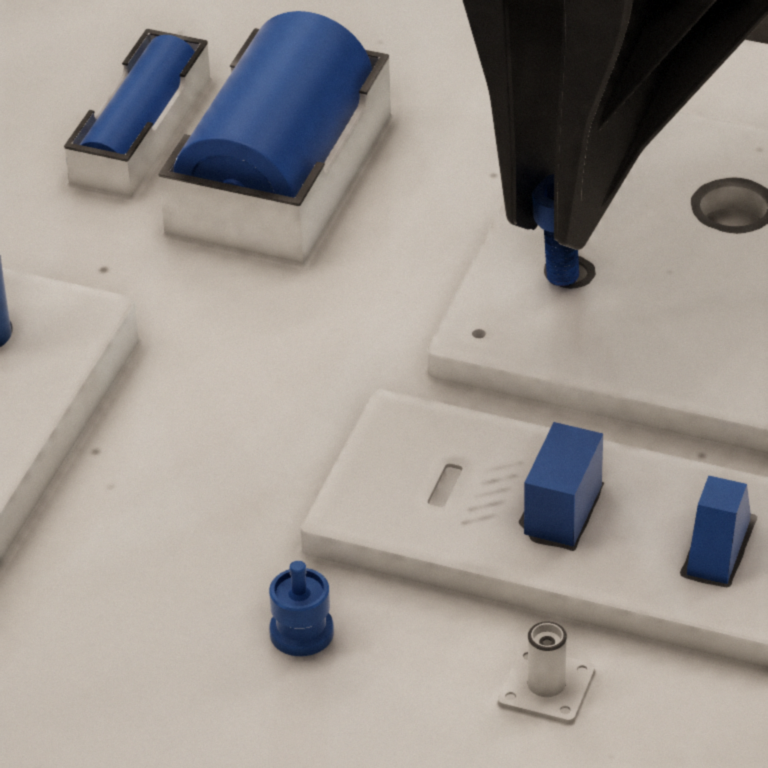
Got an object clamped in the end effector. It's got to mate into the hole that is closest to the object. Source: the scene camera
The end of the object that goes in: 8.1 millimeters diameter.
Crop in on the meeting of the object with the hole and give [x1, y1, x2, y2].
[510, 210, 610, 310]
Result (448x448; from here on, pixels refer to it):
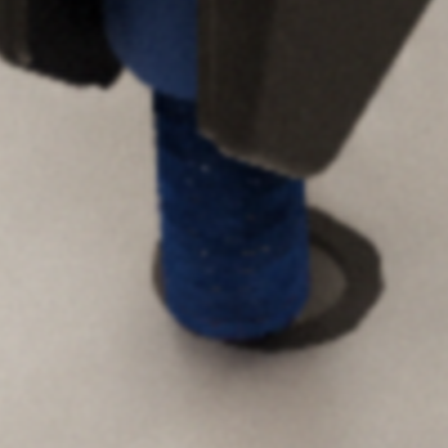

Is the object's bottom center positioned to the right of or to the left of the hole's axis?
Left

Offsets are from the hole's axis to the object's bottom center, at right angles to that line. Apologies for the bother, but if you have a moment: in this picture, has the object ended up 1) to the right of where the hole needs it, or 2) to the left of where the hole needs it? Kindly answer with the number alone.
2

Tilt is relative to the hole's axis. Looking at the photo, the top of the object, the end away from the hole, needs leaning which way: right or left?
right

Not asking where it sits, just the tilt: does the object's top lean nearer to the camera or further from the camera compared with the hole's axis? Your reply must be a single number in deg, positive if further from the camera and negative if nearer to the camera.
-4

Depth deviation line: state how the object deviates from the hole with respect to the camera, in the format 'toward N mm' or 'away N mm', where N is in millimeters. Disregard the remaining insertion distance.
toward 3.3 mm

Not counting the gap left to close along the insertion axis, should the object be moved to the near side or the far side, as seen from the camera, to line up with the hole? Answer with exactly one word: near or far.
far
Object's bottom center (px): (237, 298)
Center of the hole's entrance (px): (267, 274)
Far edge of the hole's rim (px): (268, 222)
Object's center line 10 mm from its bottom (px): (230, 167)
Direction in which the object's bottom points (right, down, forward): [0.09, 0.69, 0.72]
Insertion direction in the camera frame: [0.03, 0.74, 0.68]
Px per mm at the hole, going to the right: 18.1
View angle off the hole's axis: 49°
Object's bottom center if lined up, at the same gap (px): (267, 260)
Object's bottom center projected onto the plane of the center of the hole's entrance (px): (237, 312)
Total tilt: 5°
